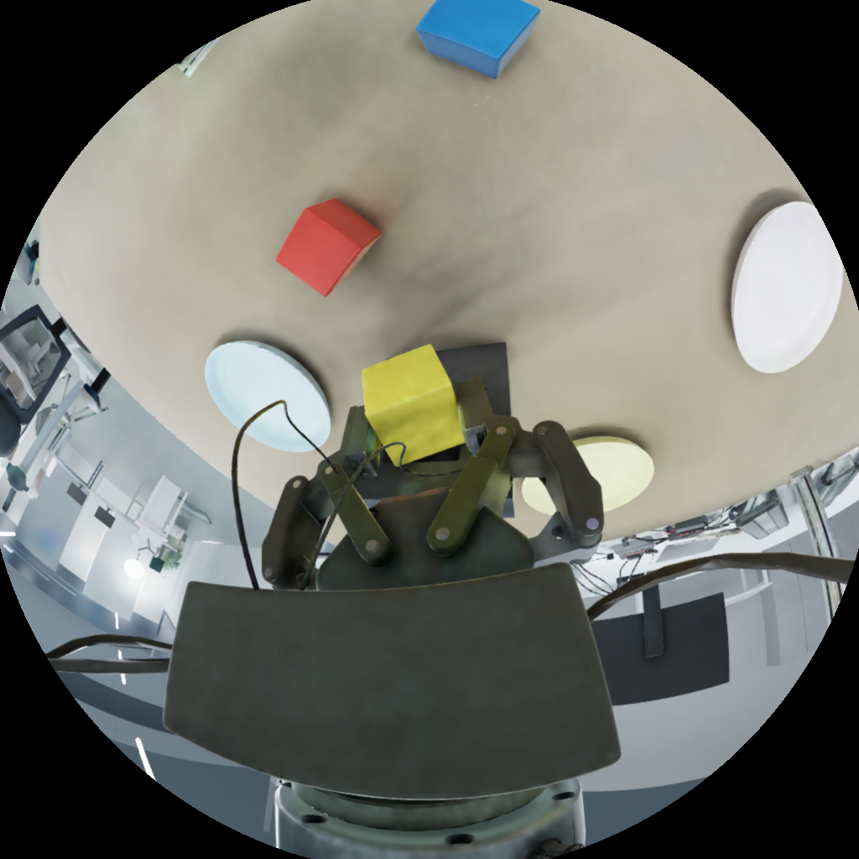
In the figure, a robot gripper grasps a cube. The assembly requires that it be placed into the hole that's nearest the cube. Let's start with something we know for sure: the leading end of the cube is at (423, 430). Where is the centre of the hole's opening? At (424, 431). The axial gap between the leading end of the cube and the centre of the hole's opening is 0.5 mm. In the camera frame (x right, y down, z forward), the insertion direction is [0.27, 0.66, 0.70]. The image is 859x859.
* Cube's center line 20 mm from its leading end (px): (415, 410)
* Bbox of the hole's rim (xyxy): [381, 401, 465, 463]
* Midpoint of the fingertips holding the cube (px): (417, 399)
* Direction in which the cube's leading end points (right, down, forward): [0.27, 0.67, 0.70]
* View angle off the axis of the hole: 46°
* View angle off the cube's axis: 46°
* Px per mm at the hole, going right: 1.4
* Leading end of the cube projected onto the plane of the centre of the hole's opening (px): (424, 431)

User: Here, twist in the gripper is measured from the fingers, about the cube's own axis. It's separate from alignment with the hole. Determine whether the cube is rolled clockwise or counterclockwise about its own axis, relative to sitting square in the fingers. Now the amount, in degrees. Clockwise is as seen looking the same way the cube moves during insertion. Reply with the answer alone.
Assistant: 10° counterclockwise

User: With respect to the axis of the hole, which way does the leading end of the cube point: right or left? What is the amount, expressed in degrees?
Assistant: 0°

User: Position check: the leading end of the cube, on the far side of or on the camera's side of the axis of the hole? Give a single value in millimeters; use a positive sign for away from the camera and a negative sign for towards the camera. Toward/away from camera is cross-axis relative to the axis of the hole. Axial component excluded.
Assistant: 0

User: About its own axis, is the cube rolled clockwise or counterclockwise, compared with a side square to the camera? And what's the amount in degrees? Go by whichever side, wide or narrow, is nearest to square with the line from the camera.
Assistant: 4° clockwise

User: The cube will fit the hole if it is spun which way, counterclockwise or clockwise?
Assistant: clockwise

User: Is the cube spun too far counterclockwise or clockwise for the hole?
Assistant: Counterclockwise

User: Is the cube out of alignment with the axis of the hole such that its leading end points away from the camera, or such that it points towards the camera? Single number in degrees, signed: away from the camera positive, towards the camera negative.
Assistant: 0
